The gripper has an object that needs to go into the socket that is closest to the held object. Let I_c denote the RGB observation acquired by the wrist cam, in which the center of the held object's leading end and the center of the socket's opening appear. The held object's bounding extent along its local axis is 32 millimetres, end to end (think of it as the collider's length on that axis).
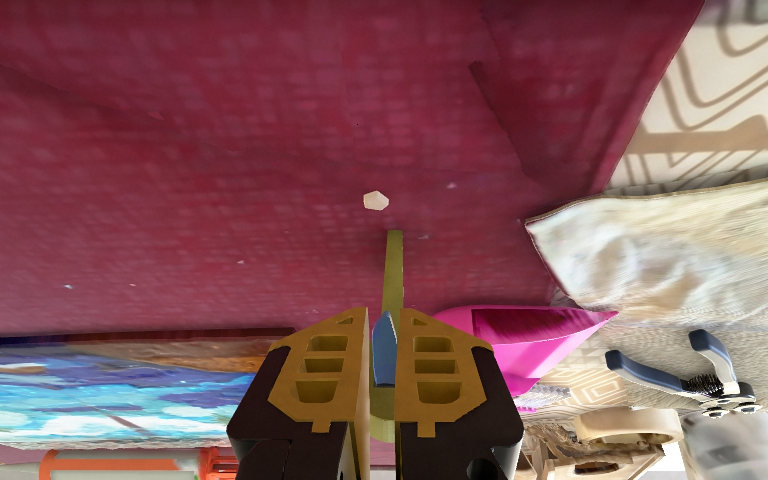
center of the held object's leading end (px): (386, 381)
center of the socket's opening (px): (392, 375)
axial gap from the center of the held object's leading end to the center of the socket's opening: 17.2 mm
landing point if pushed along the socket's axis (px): (386, 394)
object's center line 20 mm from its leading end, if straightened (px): (386, 363)
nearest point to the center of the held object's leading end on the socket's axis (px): (392, 361)

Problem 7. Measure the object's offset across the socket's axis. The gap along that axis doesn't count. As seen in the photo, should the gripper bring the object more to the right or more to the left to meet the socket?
It should bring it more to the right.

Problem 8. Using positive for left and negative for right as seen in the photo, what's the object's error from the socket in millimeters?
+2.1 mm

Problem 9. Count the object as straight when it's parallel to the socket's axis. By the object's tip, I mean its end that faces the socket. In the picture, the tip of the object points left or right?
right

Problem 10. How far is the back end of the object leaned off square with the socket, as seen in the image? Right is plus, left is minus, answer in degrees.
-2°

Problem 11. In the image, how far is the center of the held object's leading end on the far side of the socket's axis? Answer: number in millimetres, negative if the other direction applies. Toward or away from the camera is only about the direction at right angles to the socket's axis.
-7.2

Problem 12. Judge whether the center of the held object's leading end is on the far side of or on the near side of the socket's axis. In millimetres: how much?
7.2 mm to the near side

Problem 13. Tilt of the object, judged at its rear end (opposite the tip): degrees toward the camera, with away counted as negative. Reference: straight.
-25°

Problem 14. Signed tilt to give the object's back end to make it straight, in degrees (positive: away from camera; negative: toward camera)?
-25°
